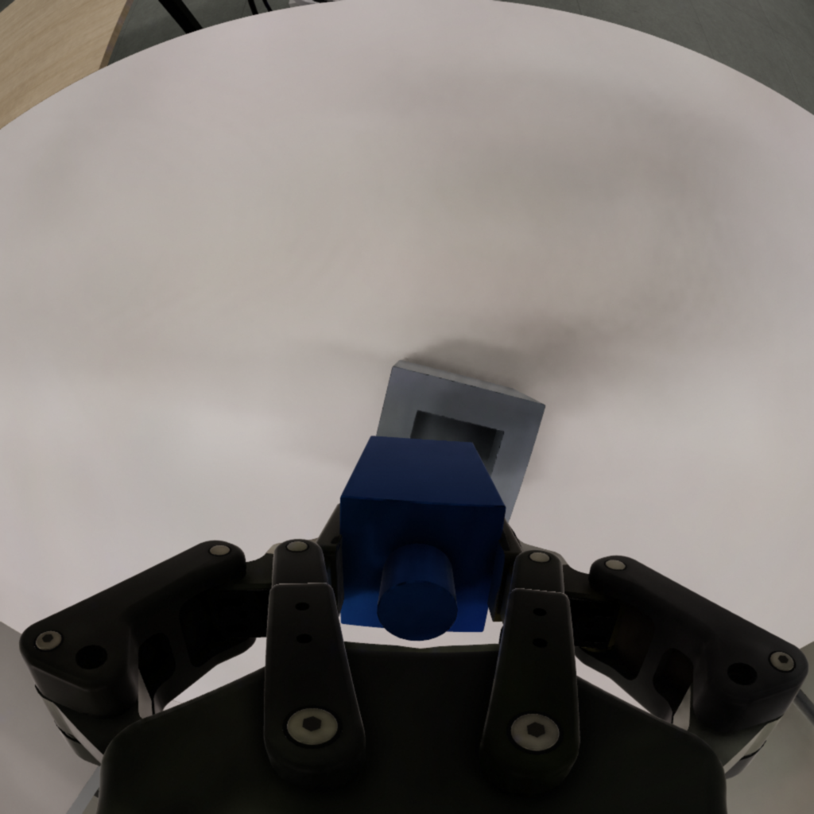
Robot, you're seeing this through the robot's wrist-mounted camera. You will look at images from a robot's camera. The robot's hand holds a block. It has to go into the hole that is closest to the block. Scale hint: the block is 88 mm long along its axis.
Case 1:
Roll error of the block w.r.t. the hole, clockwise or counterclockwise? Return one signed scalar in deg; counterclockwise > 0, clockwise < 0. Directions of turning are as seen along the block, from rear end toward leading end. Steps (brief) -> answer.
Across its leading end, its midline runs from [368, 483] to [468, 490]
Matched to the hole, that would run from [369, 475] to [466, 498]
So it's rolled about 10° counterclockwise
Final answer: 10

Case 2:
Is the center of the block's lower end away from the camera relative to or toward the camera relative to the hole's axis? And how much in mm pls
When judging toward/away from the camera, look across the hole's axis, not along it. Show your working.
Leading end at [418, 487], hole at [449, 463]
Gap along the axis ≈ 52.5 mm
Pushed straight in, it lands at [418, 454]
Its miss has a component of 12.5 px toward the camera
Scale that way ≈ 1.68 px/mm
Offset = 12.5 / 1.68 = 7.4 mm
Final answer: Toward, 7.4 mm

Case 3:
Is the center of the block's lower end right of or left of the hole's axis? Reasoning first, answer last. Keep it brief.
Leading end at [418, 487], hole at [449, 463]
Gap along the axis ≈ 52.5 mm
Pushed straight in, it lands at [418, 454]
Its miss has a component of 30.0 px left
Scale that way ≈ 1.76 px/mm
Offset = 30.0 / 1.76 = 17.0 mm
Final answer: Left

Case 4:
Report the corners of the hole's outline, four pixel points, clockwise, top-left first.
[416, 409], [504, 431], [479, 512], [395, 493]

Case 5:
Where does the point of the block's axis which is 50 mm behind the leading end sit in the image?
[417, 540]

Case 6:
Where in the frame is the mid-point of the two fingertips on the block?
[417, 531]

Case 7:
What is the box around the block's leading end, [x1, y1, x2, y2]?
[366, 435, 473, 534]

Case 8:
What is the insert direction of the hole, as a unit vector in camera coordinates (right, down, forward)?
[0.03, -0.16, 0.99]

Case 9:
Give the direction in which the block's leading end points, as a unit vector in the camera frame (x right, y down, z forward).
[0.03, -0.16, 0.99]
